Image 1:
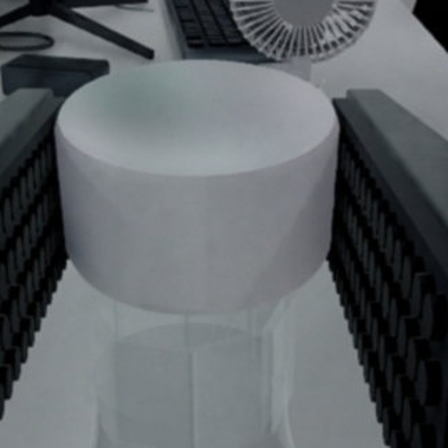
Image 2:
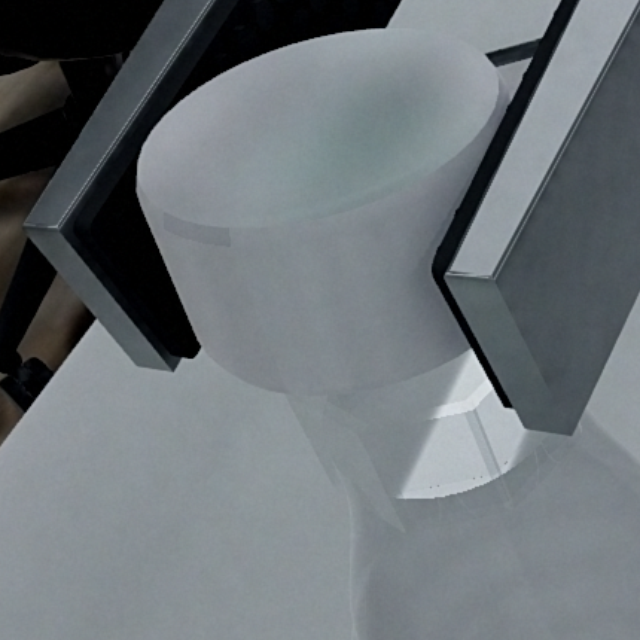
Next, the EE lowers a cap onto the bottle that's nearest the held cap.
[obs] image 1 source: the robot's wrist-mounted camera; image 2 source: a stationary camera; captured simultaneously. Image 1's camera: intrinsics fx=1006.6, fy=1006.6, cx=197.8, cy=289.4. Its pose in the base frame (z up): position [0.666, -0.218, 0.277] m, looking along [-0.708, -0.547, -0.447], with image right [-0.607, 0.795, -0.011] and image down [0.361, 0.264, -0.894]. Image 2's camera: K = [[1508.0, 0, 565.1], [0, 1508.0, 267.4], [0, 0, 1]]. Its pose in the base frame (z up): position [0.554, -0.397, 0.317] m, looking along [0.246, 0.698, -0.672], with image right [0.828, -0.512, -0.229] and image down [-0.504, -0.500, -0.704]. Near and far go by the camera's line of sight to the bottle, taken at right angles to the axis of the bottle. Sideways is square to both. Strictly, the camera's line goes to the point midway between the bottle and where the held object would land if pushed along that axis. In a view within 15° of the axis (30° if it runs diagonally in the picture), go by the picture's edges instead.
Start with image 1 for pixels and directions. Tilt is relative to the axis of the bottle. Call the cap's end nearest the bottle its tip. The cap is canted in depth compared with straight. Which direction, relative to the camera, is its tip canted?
Away from the camera

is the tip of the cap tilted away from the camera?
yes
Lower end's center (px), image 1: (197, 246)
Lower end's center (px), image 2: (373, 285)
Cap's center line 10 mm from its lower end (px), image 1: (197, 176)
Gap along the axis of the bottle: 6 mm

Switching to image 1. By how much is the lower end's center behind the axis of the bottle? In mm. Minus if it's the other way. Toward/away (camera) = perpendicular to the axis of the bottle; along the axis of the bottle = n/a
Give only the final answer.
2
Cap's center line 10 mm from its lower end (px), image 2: (344, 199)
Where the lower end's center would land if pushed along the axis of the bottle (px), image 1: (198, 291)
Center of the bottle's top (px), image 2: (415, 321)
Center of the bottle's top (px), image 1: (186, 297)
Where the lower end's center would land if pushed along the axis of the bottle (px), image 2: (393, 332)

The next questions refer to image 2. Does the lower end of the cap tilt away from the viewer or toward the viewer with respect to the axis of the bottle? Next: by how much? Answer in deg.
6° toward

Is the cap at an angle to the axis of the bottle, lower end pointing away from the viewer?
No
